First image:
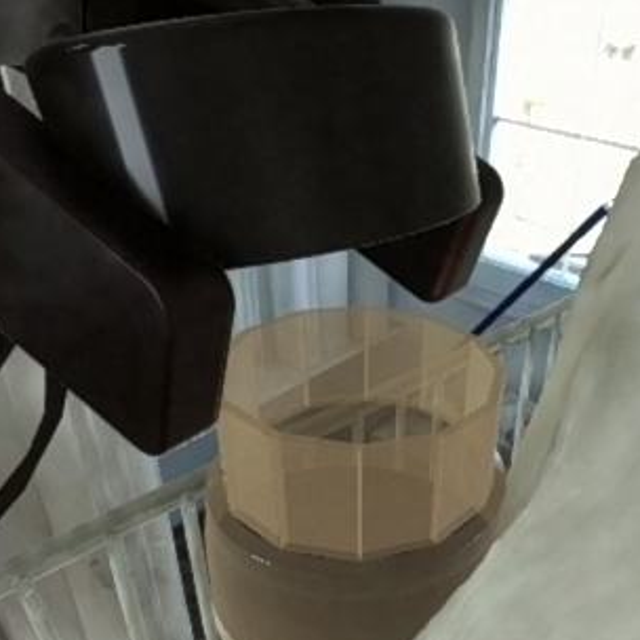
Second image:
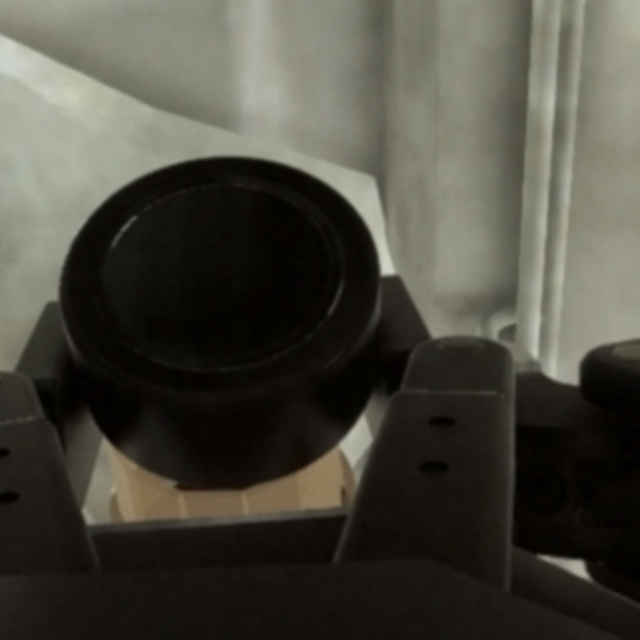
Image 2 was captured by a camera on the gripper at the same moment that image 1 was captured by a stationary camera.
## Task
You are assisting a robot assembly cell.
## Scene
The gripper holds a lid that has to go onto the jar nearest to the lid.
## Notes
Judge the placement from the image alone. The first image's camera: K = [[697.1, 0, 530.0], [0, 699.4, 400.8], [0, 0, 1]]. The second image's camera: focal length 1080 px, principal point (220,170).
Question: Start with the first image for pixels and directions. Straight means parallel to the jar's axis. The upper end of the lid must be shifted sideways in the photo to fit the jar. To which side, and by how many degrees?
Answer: Right, 12°
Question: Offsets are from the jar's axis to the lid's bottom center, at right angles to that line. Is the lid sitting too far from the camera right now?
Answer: Yes
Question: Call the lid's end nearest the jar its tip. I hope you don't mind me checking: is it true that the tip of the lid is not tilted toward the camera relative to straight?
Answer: No
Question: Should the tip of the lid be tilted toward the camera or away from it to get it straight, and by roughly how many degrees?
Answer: Away from the camera, 11°
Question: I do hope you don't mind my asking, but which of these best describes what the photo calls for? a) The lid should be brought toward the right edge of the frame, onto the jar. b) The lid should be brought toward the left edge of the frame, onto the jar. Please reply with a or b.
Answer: a
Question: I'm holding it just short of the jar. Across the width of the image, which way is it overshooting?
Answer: To the left.
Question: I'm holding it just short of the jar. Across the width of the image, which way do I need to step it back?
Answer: To the right.
